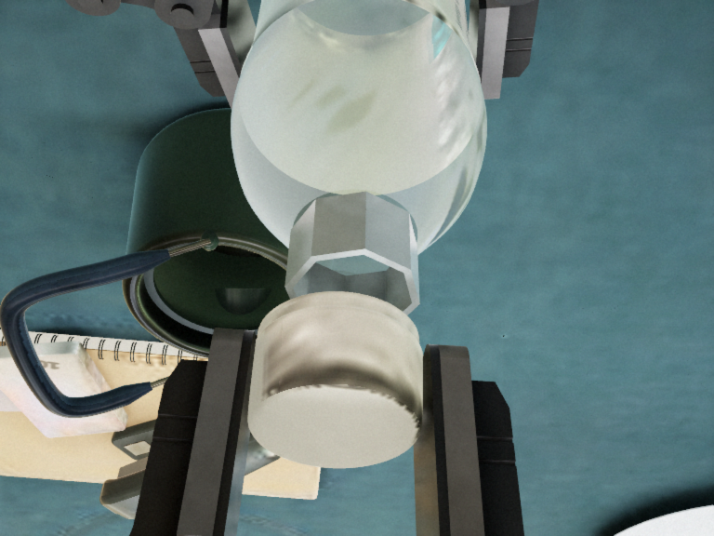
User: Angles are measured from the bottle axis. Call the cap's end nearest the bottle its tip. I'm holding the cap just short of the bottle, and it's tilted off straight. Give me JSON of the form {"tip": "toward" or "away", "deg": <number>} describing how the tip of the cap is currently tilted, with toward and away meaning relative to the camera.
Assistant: {"tip": "toward", "deg": 3}
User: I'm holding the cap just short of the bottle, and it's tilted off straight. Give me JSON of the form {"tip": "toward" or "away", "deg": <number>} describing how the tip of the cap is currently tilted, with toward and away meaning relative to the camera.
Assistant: {"tip": "toward", "deg": 3}
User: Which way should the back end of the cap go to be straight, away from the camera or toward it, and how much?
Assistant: Toward the camera, 3 degrees.
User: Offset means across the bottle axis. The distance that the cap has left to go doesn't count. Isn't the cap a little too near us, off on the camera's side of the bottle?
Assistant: No
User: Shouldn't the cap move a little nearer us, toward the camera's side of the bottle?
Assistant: Yes
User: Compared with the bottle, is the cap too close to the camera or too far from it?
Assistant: Too far
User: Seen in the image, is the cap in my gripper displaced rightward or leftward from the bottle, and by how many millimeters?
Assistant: Leftward, 2.3 mm
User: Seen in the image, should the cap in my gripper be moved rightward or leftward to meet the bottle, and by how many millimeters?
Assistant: Rightward, 2.3 mm
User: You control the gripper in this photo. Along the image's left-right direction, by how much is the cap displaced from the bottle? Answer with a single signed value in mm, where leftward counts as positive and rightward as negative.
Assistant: +2.3 mm
